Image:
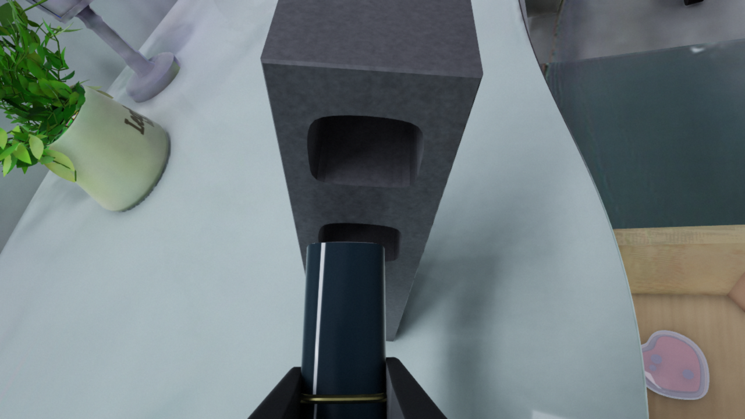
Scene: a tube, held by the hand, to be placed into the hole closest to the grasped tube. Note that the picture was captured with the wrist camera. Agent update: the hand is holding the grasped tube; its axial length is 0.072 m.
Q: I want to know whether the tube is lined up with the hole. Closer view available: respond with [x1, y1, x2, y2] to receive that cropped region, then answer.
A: [120, 29, 510, 419]
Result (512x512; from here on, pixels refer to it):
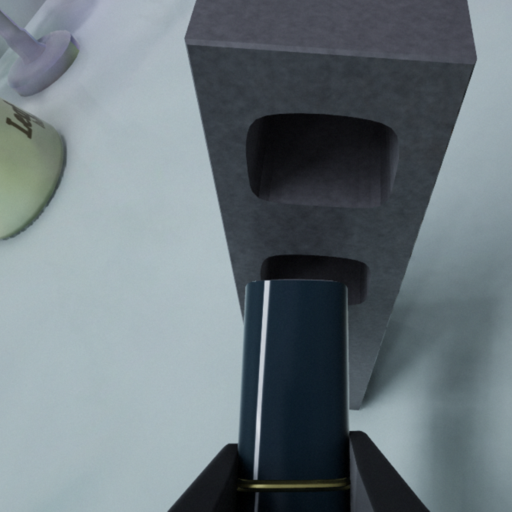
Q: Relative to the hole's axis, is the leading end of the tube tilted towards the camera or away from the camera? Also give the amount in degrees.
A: 14.4 degrees towards
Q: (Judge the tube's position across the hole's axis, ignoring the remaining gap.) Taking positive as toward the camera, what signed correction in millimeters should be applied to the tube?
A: -7.1 mm
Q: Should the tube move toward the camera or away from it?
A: away
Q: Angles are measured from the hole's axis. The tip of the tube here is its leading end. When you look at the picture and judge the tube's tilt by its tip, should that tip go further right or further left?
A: The tip should go further right.
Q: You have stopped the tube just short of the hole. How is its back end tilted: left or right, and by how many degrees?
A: Right, 3.6°
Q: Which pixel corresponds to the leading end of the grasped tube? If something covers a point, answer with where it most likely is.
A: [296, 289]
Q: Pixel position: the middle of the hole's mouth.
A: [315, 281]
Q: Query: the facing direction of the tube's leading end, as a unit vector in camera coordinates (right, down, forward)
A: [0.00, -0.95, 0.33]
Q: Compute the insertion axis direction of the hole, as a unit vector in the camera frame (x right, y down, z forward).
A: [0.04, -0.83, 0.55]
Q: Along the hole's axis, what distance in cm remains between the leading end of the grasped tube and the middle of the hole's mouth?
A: 0.61 cm
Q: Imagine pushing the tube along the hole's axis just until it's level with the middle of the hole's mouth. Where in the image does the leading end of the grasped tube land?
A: [299, 264]
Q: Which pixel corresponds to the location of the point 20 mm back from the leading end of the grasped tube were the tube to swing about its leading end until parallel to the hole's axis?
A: [288, 382]
